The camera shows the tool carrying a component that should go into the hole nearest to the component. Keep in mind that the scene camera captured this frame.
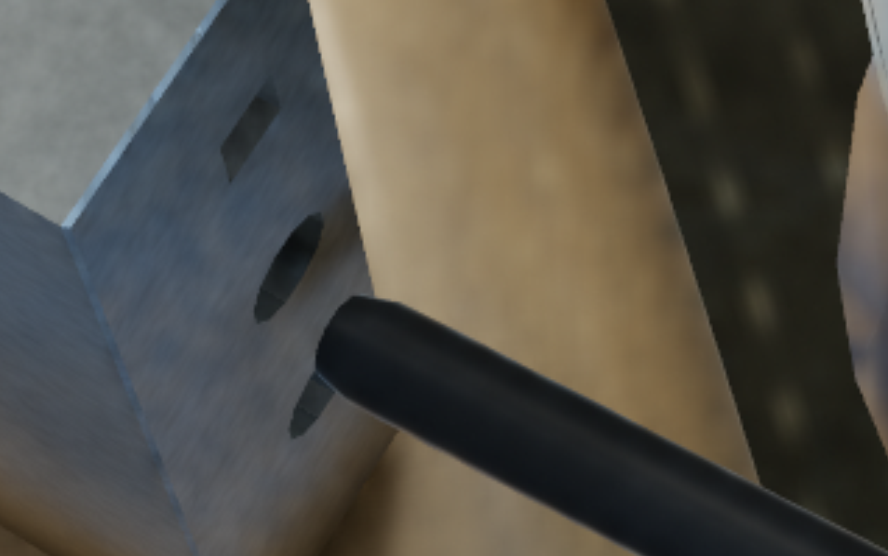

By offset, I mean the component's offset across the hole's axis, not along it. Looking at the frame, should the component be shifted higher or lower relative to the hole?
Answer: Higher
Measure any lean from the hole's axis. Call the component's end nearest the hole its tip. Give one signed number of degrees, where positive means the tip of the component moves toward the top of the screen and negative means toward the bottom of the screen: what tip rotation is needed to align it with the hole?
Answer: 2
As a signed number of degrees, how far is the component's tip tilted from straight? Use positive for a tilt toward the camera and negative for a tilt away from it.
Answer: -7°
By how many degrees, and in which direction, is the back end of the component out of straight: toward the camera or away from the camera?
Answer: 7°, toward the camera
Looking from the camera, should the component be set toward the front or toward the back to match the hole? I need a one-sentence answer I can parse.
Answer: It should be set toward the back.
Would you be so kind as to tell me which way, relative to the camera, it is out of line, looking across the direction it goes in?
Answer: Toward the camera
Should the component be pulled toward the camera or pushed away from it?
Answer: pushed
